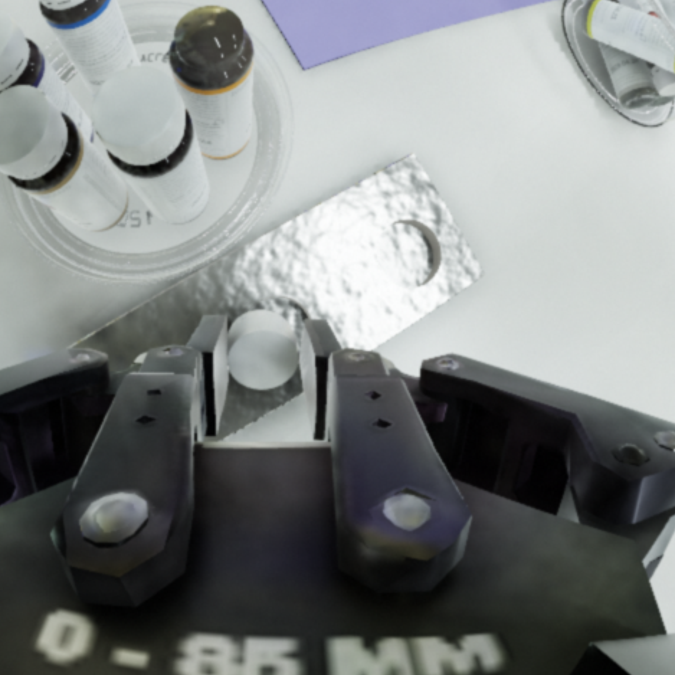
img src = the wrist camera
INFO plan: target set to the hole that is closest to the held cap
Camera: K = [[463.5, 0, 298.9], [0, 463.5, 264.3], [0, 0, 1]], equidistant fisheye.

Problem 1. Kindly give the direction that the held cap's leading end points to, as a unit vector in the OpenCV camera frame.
[-0.14, -0.36, 0.92]

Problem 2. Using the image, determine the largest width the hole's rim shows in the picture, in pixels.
74 px

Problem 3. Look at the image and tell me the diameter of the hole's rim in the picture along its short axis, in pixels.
74 px

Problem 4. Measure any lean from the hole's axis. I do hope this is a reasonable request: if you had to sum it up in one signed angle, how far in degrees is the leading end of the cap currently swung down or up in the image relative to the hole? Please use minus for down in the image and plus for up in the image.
+28°

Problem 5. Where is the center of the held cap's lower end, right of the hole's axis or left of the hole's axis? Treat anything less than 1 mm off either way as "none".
Left

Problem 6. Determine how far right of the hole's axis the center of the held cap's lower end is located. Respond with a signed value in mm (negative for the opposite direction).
-6.5

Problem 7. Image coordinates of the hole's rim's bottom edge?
(277, 370)

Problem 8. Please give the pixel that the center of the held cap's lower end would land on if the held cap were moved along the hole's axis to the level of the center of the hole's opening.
(259, 337)

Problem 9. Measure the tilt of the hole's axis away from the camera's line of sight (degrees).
4 degrees

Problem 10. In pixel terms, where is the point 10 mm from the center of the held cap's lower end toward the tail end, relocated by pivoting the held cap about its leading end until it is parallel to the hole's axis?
(260, 339)

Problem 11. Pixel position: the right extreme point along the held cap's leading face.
(292, 337)

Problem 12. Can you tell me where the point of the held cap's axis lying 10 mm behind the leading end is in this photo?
(262, 355)

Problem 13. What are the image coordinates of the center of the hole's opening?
(277, 332)

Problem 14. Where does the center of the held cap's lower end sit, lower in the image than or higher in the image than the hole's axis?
Lower

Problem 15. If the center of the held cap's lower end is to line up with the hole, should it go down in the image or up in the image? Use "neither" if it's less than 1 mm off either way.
Up

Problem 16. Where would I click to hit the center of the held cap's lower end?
(260, 338)
